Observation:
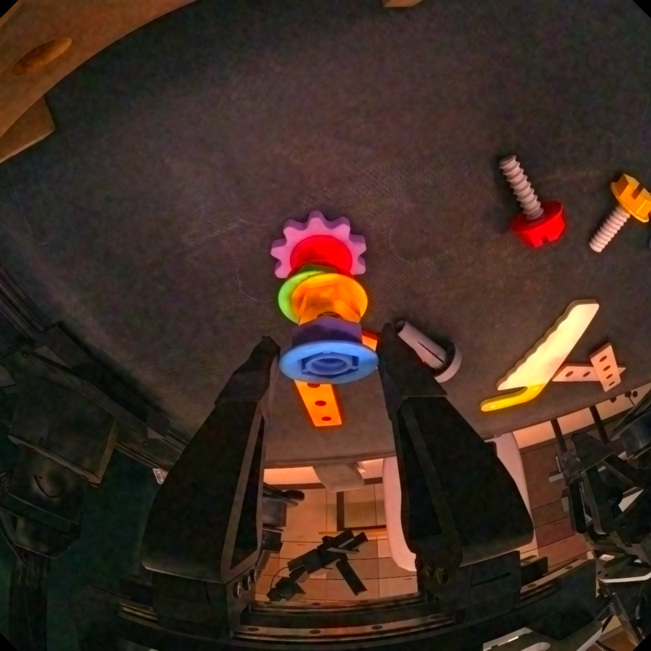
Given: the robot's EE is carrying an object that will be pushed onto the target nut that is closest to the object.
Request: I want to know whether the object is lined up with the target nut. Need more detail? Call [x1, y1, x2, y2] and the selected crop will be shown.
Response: [220, 180, 420, 380]
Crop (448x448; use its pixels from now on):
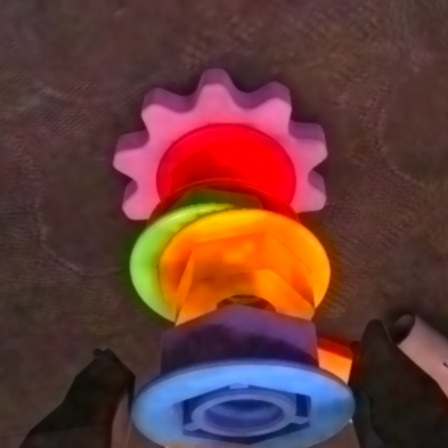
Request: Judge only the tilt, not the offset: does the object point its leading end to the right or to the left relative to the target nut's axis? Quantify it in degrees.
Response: 2° left
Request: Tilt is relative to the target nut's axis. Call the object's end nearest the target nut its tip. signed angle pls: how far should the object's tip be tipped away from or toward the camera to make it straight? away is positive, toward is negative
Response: +11°
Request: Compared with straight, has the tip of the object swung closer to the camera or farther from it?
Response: closer
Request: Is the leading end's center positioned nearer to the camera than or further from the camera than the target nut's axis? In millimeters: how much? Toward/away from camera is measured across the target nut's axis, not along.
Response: 9.6 mm nearer
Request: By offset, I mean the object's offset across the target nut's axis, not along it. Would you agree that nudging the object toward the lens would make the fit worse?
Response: Yes
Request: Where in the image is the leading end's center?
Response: (240, 348)
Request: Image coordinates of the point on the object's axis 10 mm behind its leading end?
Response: (242, 404)
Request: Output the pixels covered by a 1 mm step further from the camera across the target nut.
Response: 3.6
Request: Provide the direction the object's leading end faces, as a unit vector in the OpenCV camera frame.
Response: [-0.03, -0.85, 0.52]
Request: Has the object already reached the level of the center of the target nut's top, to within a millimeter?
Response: no
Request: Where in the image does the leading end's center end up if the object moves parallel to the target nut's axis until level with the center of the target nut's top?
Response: (240, 282)
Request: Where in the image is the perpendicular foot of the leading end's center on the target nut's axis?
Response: (244, 384)
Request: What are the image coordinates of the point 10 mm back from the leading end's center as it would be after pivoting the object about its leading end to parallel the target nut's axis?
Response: (240, 397)
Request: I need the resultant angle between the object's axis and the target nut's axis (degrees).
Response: 11
